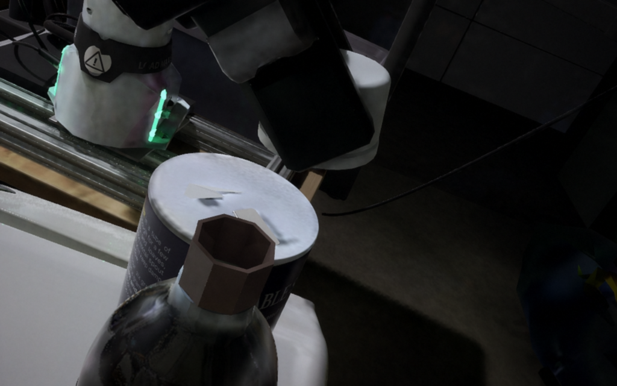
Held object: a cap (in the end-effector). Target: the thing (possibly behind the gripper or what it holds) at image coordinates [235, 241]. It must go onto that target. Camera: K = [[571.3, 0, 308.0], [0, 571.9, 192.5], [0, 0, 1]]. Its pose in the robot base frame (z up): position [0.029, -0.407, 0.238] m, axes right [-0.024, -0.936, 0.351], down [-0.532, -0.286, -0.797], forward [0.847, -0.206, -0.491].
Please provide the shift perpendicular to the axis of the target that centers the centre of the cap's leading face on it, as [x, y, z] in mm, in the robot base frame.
[1.0, 10.2, 0.0]
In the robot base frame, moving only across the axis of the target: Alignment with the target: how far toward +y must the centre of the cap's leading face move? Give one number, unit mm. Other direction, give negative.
10.2
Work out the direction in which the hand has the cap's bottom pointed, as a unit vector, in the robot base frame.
[-0.01, -0.20, -0.98]
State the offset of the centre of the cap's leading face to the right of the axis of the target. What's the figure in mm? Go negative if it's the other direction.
10.3
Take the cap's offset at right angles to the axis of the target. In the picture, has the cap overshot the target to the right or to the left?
It has overshot to the right.
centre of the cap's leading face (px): (317, 140)
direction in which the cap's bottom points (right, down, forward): [-0.15, 0.84, 0.51]
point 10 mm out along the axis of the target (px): (246, 214)
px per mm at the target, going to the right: 3.5
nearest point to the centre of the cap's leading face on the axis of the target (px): (279, 126)
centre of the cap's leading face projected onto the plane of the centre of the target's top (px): (269, 253)
